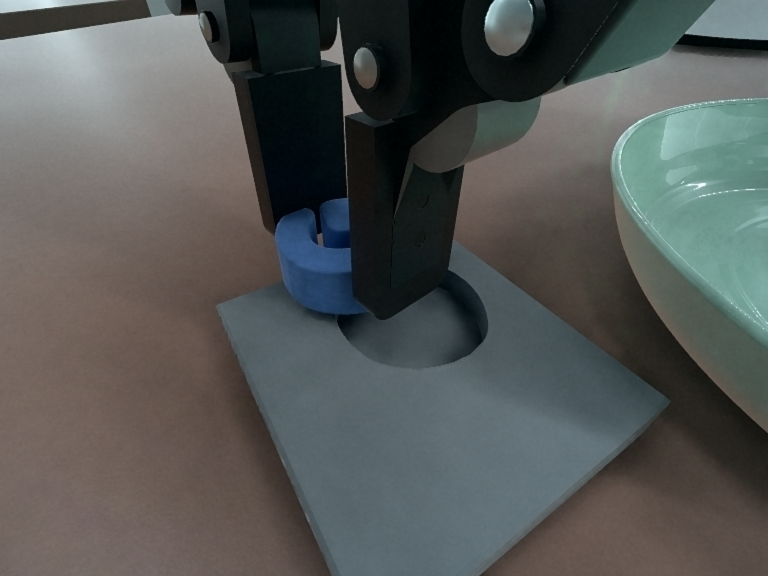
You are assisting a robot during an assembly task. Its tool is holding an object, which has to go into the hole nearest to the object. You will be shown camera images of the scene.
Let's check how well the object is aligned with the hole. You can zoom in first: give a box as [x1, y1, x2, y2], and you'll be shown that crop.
[200, 40, 610, 450]
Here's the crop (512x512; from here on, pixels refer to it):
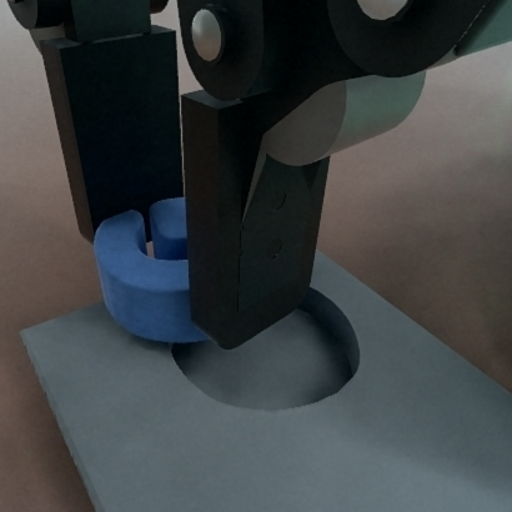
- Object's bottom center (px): (182, 289)
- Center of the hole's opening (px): (260, 335)
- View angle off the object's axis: 52°
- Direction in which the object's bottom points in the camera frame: [-0.01, 0.76, 0.65]
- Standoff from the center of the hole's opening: 2.4 mm
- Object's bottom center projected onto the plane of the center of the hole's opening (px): (183, 298)

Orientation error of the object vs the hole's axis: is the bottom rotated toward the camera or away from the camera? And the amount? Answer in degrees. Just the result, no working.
Toward, 1°

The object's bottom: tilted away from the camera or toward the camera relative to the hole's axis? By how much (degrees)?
Toward, 1°

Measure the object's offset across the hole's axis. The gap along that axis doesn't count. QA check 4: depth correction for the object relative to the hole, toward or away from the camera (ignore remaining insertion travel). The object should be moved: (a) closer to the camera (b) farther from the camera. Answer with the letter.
a

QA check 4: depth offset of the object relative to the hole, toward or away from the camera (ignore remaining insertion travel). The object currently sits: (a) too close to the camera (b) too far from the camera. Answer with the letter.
b
